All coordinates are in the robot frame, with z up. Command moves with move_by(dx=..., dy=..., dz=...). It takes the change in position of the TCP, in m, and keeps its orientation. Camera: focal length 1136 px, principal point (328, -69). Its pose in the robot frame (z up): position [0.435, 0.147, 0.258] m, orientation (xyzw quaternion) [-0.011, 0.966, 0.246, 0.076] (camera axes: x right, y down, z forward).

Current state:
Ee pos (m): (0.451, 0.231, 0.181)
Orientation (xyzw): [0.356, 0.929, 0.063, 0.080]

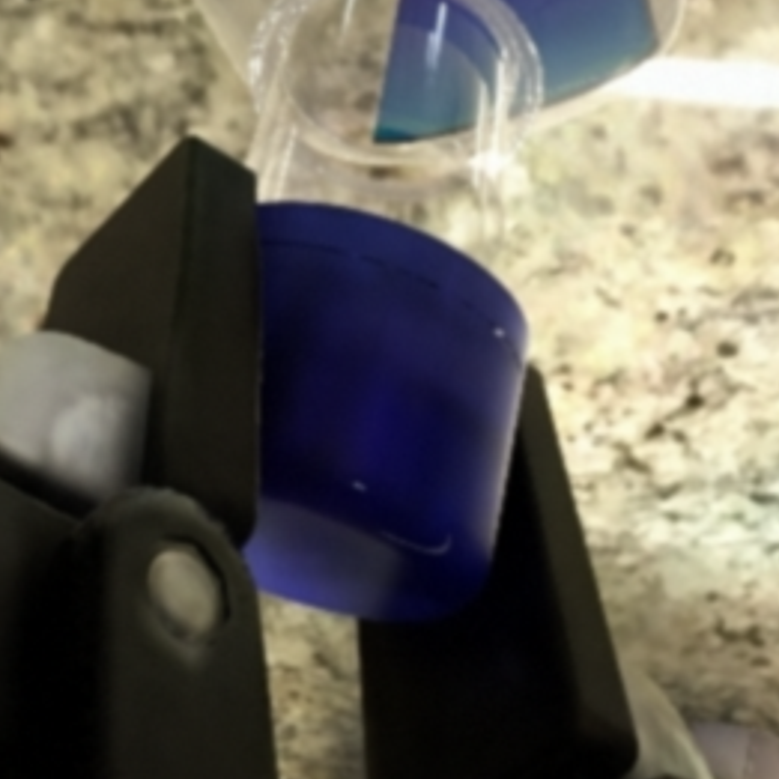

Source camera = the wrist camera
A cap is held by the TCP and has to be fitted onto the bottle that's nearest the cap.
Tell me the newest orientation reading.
[0.356, 0.929, 0.063, 0.080]
